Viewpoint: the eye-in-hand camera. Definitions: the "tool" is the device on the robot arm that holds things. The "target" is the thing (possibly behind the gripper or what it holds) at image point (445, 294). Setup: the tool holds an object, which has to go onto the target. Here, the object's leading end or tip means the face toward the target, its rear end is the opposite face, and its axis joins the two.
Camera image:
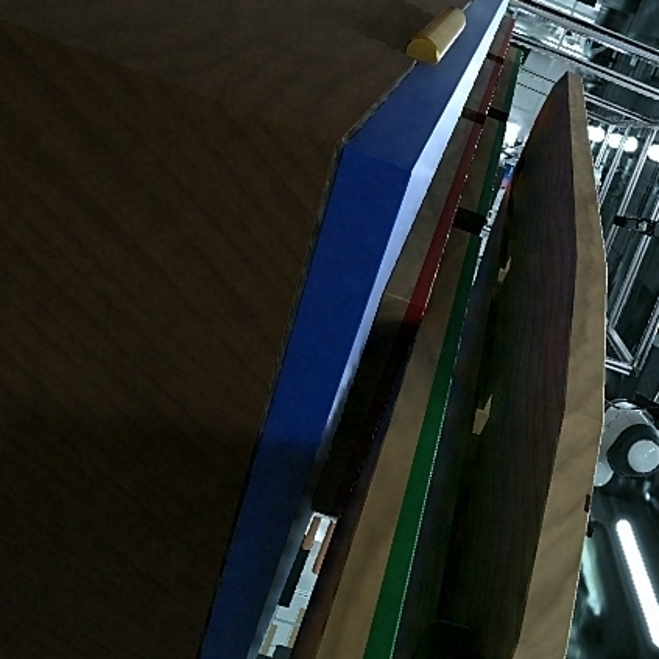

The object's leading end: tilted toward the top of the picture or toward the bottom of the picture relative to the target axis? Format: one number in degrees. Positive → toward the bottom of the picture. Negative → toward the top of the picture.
-1

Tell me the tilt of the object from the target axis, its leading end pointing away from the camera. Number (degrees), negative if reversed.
0

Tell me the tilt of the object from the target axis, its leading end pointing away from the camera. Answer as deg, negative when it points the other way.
0

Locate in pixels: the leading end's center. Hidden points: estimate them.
(494, 316)

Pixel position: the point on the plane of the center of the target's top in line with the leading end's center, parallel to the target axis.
(444, 298)

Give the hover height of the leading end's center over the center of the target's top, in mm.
17.6

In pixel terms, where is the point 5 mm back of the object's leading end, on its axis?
(508, 321)

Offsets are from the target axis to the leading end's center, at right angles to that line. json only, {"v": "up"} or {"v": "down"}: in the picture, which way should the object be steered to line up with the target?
{"v": "up"}

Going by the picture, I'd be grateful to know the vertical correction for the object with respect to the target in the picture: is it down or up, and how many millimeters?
Up, 1.3 mm
